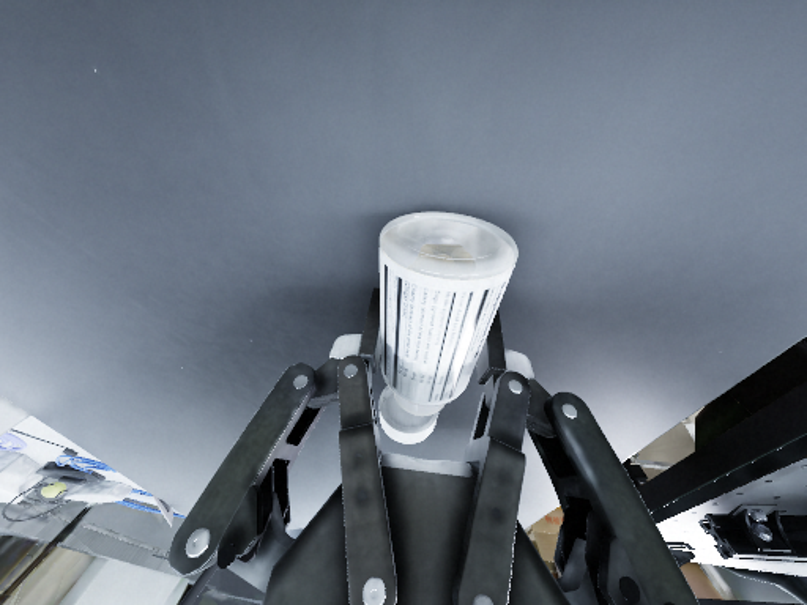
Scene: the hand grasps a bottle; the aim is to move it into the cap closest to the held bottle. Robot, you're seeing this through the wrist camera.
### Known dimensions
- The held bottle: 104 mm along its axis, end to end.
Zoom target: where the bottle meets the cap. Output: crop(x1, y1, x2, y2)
crop(220, 200, 570, 550)
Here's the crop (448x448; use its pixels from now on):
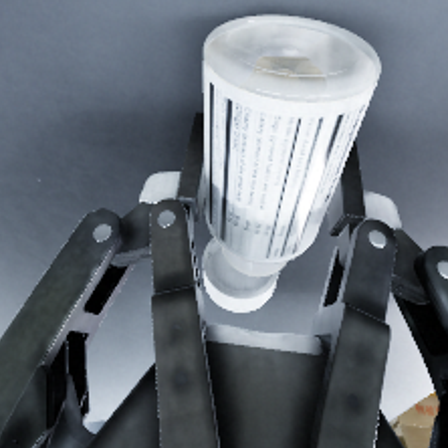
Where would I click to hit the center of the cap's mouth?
[241, 259]
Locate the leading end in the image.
[255, 241]
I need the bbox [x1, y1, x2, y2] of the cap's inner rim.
[207, 231, 274, 293]
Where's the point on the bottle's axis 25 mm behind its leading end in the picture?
[261, 211]
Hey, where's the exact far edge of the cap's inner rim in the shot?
[245, 231]
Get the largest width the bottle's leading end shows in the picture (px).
71 px
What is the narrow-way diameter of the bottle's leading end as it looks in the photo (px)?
63 px
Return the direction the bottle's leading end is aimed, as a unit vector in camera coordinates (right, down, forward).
[-0.05, 0.77, 0.63]
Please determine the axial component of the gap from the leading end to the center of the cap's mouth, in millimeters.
14.0 mm
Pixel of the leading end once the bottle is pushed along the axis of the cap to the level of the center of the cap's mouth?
[253, 258]
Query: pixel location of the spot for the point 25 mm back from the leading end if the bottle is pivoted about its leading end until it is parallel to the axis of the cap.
[261, 208]
